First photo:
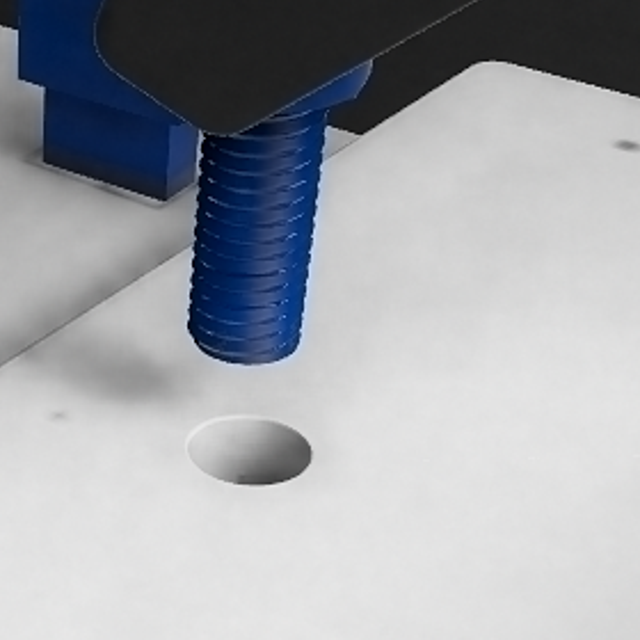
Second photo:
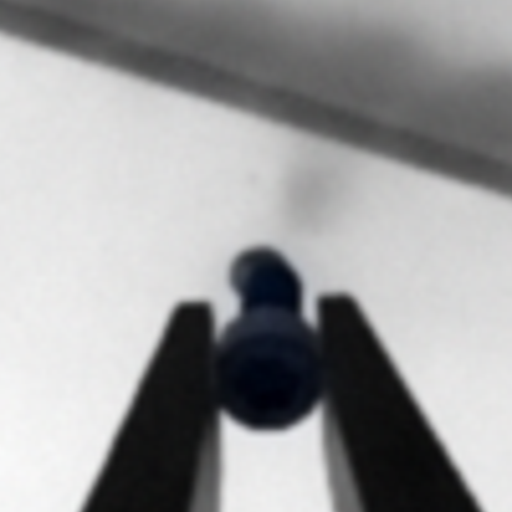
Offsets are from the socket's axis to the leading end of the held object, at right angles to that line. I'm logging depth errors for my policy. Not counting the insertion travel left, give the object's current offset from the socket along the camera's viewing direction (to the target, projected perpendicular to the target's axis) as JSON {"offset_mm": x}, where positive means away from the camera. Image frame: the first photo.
{"offset_mm": 2}
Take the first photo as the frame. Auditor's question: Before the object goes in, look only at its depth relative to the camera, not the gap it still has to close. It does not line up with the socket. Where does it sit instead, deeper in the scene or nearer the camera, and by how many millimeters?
Deeper in the scene, 2 mm
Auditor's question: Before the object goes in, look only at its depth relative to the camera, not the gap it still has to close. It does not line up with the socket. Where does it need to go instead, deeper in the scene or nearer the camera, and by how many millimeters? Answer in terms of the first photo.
Nearer the camera, 2 mm
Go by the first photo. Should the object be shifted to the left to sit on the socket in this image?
No
